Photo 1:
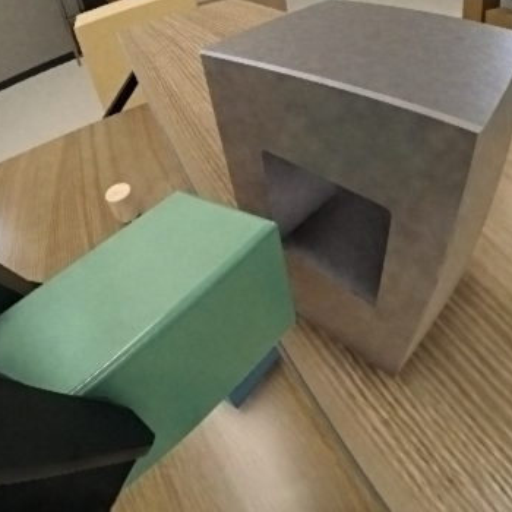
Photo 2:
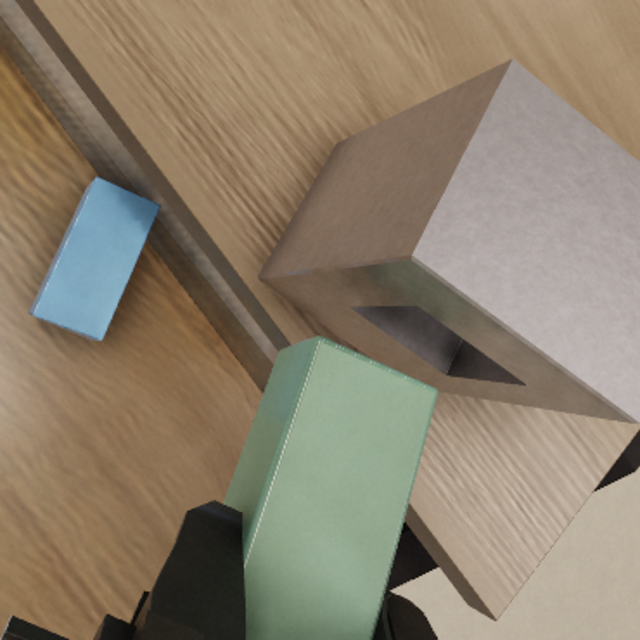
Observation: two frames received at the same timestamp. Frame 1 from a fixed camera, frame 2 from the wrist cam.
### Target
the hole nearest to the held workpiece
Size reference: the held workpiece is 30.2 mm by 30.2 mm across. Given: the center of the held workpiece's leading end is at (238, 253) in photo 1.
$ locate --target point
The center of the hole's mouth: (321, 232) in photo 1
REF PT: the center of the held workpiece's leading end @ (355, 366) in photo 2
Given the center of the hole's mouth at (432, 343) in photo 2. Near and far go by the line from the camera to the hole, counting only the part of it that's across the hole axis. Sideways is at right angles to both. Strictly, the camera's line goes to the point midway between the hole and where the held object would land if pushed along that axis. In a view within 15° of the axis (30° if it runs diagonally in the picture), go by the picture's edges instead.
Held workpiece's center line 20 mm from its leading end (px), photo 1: (175, 309)
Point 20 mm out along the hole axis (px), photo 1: (256, 291)
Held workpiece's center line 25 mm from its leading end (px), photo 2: (320, 476)
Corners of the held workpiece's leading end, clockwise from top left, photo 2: (279, 347), (318, 332), (441, 388), (386, 395)
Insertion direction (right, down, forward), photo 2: [0.50, -0.78, 0.37]
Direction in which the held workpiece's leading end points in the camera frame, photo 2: [0.35, -0.83, 0.43]
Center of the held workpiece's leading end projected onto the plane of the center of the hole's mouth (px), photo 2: (382, 313)
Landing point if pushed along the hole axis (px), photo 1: (280, 219)

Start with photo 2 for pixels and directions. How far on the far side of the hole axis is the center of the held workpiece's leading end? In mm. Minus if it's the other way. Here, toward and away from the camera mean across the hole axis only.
-2.3

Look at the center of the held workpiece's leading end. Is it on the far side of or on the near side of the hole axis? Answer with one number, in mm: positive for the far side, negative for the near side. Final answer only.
-2.3

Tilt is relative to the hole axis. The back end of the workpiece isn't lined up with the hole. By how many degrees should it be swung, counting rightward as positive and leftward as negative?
-9°

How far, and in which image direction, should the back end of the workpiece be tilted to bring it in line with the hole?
9° to the left

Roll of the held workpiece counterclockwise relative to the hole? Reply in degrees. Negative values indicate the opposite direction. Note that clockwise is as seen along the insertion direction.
+8

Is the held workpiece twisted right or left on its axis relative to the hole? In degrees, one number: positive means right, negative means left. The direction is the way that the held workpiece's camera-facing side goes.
-8

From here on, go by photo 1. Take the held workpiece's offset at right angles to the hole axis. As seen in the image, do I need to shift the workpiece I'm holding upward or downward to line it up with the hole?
downward

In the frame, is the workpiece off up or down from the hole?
up
